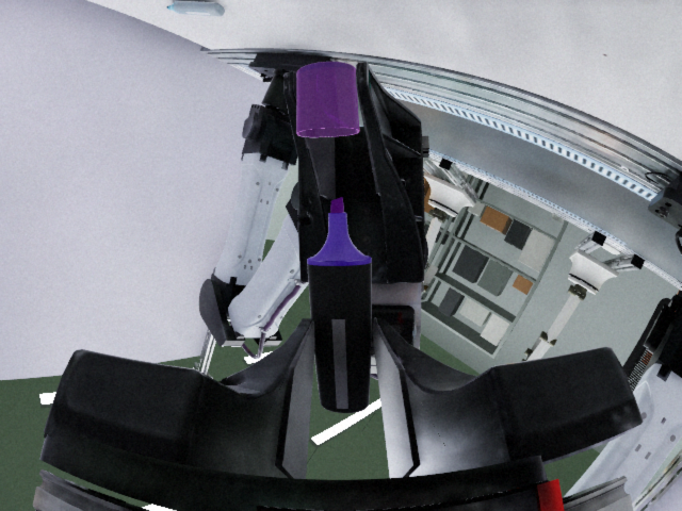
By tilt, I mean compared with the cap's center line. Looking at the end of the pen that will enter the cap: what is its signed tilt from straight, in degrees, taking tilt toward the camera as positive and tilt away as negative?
2°
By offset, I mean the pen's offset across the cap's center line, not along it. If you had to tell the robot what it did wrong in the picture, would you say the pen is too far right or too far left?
I'd say it's too far right.
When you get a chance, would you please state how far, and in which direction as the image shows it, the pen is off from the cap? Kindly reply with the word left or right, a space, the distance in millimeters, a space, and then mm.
right 3.1 mm
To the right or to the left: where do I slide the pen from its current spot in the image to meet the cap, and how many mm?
To the left, 3.1 mm
